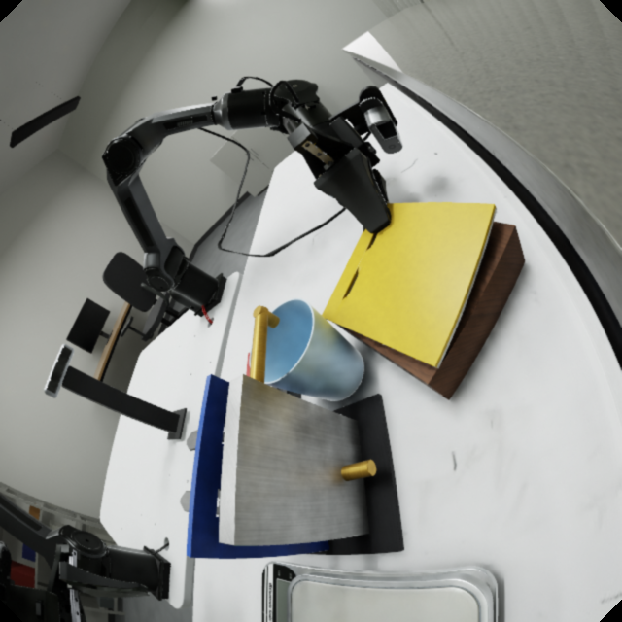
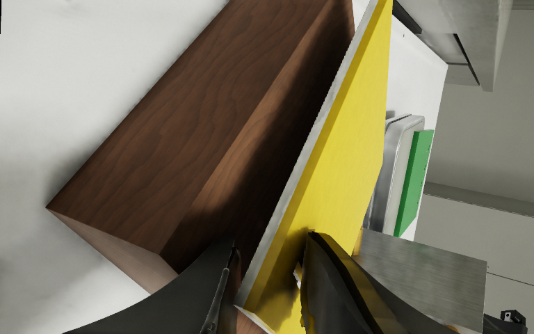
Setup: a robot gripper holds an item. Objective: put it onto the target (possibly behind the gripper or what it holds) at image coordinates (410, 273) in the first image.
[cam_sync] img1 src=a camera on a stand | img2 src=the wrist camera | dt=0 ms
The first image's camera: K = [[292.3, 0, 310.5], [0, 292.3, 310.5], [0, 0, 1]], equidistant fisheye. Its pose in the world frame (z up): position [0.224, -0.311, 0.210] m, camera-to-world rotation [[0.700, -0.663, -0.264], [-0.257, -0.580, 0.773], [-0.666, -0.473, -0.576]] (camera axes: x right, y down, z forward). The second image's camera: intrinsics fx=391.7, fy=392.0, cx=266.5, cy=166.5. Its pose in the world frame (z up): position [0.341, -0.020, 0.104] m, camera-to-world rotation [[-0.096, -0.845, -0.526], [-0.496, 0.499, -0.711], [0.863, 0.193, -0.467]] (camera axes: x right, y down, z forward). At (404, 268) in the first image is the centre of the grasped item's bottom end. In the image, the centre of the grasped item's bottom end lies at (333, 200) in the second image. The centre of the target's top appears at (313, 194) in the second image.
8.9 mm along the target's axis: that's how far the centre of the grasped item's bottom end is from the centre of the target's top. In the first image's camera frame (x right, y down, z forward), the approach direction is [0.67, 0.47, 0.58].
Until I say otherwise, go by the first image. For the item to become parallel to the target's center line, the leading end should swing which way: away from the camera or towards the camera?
Towards
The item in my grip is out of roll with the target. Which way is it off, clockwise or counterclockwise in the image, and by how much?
Counterclockwise, by 6°.
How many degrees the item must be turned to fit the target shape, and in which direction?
6° clockwise
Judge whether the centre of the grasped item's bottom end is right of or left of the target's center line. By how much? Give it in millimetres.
1 mm left
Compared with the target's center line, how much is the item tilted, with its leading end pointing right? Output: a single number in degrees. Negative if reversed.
5
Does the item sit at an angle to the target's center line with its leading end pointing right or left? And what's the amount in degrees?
5° right
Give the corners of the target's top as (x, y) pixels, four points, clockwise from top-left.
(395, 207), (516, 225), (428, 384), (321, 314)
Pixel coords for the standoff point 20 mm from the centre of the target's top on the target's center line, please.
(398, 259)
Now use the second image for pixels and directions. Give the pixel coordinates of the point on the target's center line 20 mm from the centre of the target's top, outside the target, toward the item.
(358, 205)
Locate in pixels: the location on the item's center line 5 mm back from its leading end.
(345, 203)
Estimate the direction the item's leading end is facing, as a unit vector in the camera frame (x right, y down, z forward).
[-0.89, -0.24, 0.38]
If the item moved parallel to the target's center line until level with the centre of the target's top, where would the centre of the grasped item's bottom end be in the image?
(314, 195)
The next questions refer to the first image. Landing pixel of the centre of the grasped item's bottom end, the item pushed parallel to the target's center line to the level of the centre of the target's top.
(410, 275)
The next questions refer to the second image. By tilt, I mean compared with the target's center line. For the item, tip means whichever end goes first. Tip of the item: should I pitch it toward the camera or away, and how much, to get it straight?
Away, 6°
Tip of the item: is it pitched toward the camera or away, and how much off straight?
Toward, 6°
